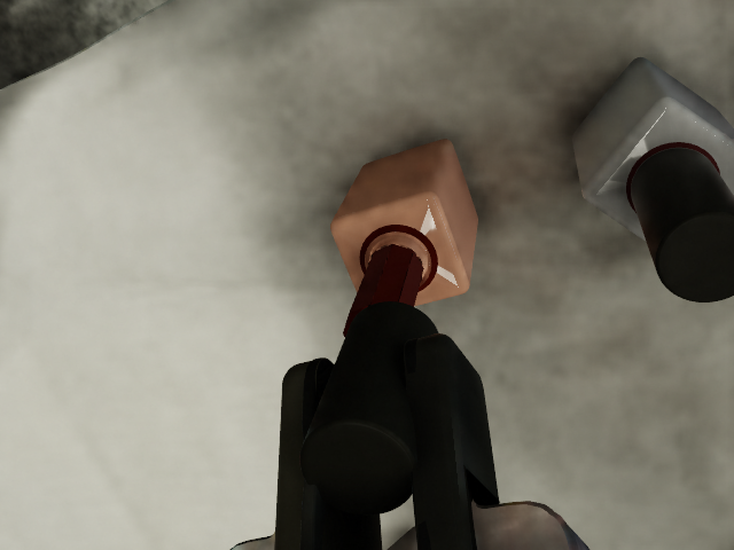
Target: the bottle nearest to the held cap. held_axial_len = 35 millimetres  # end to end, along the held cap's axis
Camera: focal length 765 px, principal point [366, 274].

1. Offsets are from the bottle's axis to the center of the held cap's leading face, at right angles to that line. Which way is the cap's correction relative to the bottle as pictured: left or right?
Left

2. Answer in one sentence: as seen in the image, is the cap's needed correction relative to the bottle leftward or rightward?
Its needed correction is leftward.

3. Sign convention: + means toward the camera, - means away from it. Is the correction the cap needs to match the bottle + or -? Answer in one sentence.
The correction is -.
